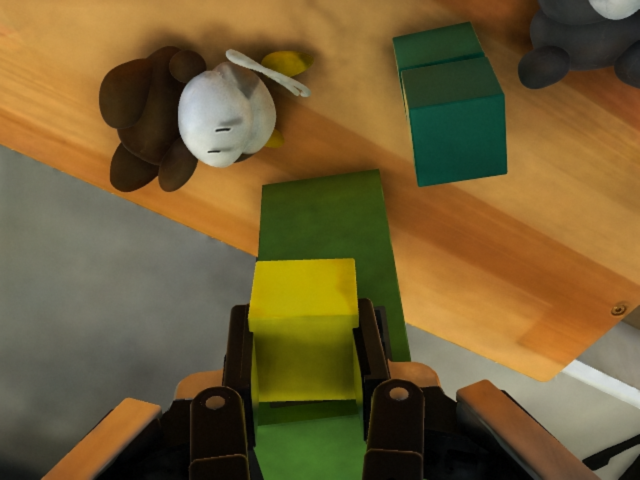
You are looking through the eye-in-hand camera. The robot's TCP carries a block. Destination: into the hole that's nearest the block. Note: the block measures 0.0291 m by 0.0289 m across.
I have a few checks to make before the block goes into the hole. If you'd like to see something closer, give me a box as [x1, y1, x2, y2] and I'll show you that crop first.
[100, 150, 430, 480]
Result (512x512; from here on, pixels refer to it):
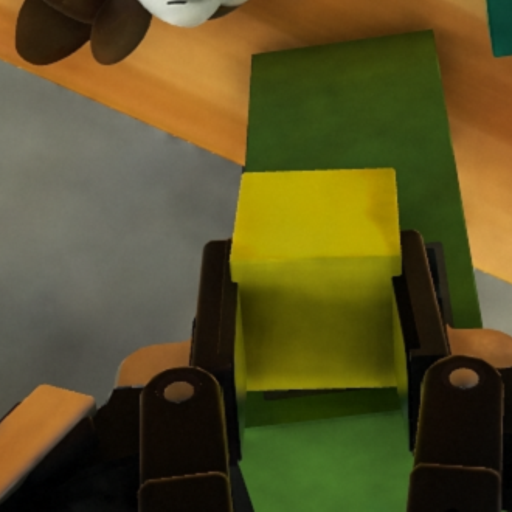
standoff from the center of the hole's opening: 5 mm
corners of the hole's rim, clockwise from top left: (275, 267), (434, 247), (451, 371), (272, 393)
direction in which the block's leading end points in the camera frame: [0.04, 0.87, 0.50]
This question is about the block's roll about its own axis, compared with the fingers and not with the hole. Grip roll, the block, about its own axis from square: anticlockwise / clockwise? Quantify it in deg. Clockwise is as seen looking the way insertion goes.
1 deg clockwise
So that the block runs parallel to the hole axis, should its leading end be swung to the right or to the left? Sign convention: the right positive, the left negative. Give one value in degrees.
7
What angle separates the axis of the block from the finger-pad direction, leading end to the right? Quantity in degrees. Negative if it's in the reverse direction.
0
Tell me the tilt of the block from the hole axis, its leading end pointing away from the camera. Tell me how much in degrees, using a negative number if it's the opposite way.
-7
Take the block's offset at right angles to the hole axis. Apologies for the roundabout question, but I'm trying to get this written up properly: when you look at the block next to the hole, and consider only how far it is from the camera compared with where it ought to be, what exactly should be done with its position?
Move it farther from the camera
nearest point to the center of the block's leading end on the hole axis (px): (354, 299)
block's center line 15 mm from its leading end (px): (320, 275)
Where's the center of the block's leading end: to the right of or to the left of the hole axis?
left
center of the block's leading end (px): (324, 338)
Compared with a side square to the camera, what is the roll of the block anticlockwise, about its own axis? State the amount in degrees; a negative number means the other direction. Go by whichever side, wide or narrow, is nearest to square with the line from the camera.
-3
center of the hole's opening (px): (357, 316)
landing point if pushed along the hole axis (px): (328, 356)
